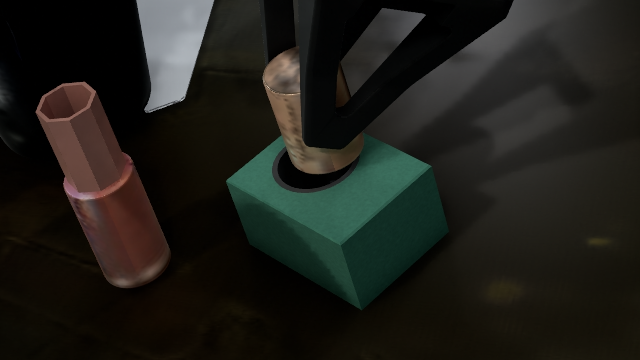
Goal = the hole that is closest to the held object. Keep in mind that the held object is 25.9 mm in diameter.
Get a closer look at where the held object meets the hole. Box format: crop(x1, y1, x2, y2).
crop(240, 40, 430, 230)
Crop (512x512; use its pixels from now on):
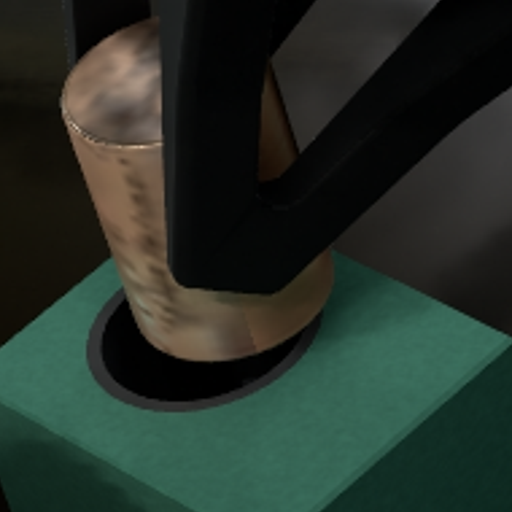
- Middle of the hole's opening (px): x=204, y=327
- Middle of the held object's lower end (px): x=235, y=293
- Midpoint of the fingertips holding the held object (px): x=175, y=218
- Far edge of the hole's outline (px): x=183, y=263
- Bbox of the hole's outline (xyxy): [101, 256, 308, 401]
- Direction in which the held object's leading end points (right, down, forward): [0.25, 0.72, 0.64]
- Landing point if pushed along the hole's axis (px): x=240, y=308
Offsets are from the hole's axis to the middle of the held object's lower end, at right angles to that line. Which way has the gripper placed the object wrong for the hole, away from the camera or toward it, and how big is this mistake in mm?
Away from the camera, 1.5 mm.
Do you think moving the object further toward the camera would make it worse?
No
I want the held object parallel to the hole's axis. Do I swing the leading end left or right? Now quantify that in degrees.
Left, 1 deg
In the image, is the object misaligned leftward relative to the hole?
No
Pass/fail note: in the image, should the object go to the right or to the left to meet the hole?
To the left
